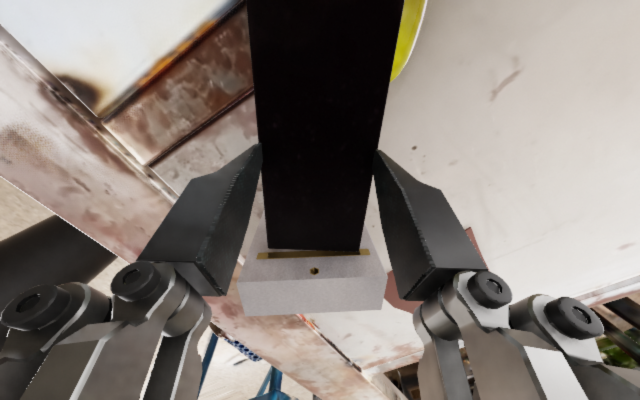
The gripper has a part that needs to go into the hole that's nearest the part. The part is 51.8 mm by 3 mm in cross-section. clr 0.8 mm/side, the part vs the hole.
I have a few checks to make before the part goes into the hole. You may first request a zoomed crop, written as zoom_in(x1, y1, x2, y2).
zoom_in(110, 0, 490, 380)
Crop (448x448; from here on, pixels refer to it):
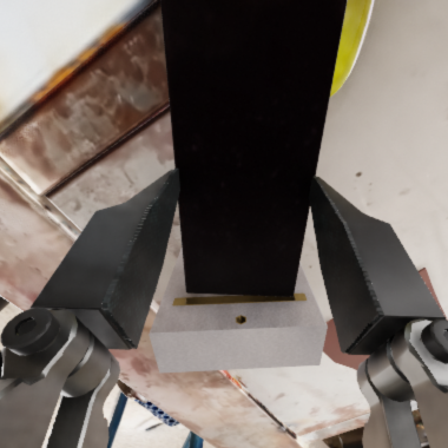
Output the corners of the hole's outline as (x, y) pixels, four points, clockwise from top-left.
(185, 298), (293, 294), (295, 300), (184, 304)
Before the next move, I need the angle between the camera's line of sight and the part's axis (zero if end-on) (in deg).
48 deg
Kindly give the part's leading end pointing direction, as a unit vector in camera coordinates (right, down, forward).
[-0.05, 0.88, 0.47]
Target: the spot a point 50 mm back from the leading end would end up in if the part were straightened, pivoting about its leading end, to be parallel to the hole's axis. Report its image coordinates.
(237, 194)
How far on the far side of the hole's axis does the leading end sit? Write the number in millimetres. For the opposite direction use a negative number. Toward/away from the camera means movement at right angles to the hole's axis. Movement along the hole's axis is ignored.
0.9
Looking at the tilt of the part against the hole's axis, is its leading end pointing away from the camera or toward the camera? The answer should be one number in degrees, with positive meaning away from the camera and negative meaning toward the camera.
1
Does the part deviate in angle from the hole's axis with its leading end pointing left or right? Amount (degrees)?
left, 3 deg
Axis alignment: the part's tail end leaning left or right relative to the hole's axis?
right
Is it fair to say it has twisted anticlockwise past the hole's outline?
No
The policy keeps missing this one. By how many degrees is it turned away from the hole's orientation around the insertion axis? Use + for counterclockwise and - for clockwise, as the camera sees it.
-2°
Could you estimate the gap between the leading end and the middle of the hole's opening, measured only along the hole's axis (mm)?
2.8 mm
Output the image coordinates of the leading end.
(240, 293)
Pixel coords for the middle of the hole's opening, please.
(240, 299)
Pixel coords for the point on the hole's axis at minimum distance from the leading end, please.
(240, 294)
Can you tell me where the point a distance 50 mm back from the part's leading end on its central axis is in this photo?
(244, 194)
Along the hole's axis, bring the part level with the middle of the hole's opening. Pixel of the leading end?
(240, 297)
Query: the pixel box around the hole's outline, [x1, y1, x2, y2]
[184, 294, 295, 304]
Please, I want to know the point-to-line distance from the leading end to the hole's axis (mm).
0.9 mm
